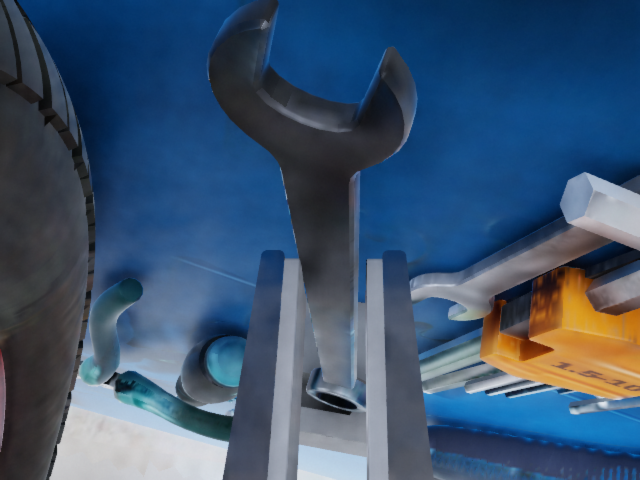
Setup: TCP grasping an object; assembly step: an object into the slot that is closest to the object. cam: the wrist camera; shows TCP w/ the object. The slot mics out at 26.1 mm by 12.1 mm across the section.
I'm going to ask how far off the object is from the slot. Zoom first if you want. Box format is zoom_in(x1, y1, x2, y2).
zoom_in(220, 230, 460, 470)
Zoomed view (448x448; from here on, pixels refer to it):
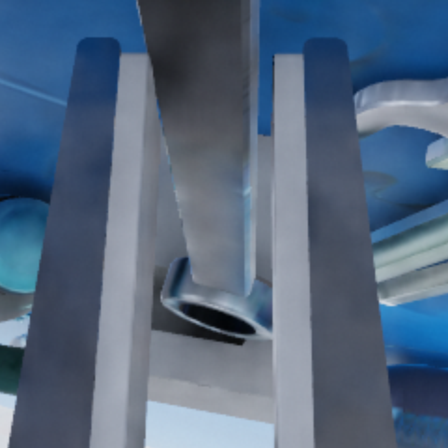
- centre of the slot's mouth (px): (183, 302)
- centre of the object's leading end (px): (226, 314)
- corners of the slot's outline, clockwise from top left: (123, 259), (256, 282), (246, 346), (109, 321)
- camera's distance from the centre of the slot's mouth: 22.9 cm
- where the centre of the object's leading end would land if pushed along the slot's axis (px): (227, 319)
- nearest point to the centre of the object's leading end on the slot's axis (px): (181, 296)

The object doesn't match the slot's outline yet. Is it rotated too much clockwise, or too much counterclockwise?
It's rotated too much clockwise.

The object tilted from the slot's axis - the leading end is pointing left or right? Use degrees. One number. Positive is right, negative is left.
-1

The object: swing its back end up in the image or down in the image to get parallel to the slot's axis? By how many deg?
0 degrees

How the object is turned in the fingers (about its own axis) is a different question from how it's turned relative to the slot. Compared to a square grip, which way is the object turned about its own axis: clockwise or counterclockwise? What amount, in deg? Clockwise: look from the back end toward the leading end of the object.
16 degrees clockwise

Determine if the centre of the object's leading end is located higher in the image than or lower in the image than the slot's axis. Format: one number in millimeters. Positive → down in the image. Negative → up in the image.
3.4
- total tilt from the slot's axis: 1 degree
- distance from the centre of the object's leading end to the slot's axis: 8.9 mm
